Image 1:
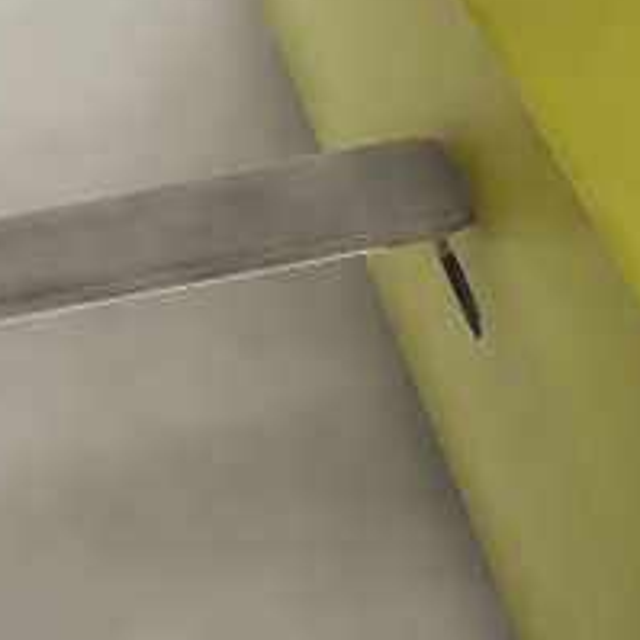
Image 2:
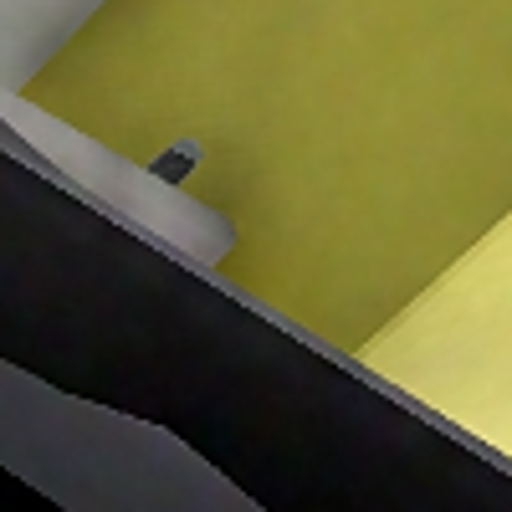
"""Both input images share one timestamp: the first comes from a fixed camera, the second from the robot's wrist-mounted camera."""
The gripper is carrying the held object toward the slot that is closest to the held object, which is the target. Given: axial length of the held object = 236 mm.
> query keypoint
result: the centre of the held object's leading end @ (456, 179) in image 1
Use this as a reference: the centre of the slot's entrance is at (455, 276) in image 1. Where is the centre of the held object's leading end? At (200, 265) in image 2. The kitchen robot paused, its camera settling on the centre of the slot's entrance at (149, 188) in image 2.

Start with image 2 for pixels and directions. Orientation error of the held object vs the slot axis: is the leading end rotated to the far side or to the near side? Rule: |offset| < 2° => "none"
Near side
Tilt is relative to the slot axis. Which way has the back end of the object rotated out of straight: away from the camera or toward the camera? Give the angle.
Away from the camera, 4°
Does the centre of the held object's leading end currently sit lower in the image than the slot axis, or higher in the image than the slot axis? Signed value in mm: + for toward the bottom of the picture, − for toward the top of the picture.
+4.6
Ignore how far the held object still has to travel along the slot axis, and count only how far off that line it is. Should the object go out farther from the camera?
Yes
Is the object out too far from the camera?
No
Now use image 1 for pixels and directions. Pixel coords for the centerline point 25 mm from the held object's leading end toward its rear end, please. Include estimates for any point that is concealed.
(136, 242)
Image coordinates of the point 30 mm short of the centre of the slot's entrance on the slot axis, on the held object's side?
(86, 326)
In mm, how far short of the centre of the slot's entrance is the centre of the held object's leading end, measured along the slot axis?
0.3 mm
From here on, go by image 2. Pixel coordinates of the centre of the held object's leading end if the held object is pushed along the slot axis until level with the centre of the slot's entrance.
(201, 266)
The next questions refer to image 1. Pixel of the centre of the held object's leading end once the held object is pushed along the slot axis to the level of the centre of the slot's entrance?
(460, 178)
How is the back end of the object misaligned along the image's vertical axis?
Tilted down
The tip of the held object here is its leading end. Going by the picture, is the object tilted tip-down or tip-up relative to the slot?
tip-up
